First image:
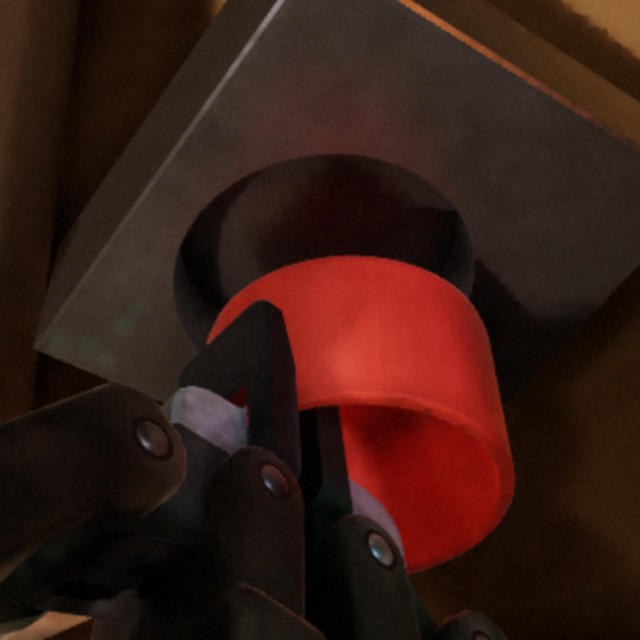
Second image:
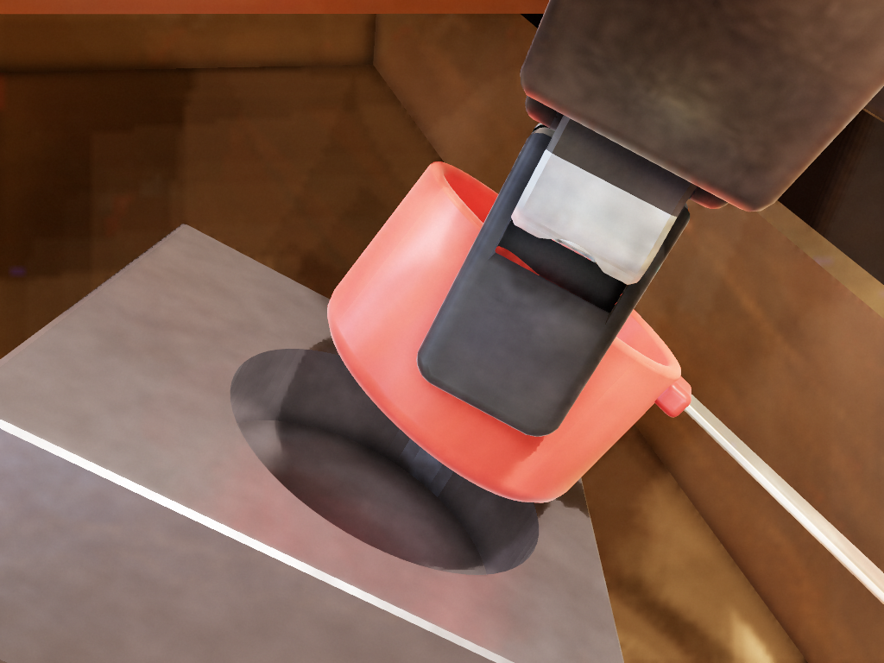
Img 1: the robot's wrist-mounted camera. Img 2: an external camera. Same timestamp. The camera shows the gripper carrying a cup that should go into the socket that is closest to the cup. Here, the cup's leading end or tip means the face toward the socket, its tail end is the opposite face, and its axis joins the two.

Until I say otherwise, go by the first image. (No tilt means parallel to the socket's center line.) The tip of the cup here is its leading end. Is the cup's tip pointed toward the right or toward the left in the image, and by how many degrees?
Toward the right, 5°

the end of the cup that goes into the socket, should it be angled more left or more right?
left

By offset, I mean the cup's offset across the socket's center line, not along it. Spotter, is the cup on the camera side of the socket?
No

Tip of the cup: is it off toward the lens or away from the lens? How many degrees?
Toward the lens, 8°

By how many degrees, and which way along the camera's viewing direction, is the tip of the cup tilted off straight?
8° toward the camera
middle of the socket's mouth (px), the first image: [326, 283]
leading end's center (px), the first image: [347, 344]
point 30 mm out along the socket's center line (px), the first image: [340, 398]
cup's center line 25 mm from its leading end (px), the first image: [351, 465]
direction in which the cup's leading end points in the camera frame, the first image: [-0.03, -0.59, 0.81]
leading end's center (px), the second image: [440, 399]
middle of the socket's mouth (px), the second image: [391, 448]
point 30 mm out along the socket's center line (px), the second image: [480, 300]
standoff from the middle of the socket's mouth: 9 mm
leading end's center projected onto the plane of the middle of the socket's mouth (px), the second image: [415, 441]
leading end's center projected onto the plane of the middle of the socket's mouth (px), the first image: [342, 312]

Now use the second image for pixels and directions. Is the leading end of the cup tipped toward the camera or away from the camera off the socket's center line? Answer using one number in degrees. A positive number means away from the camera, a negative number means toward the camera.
-3
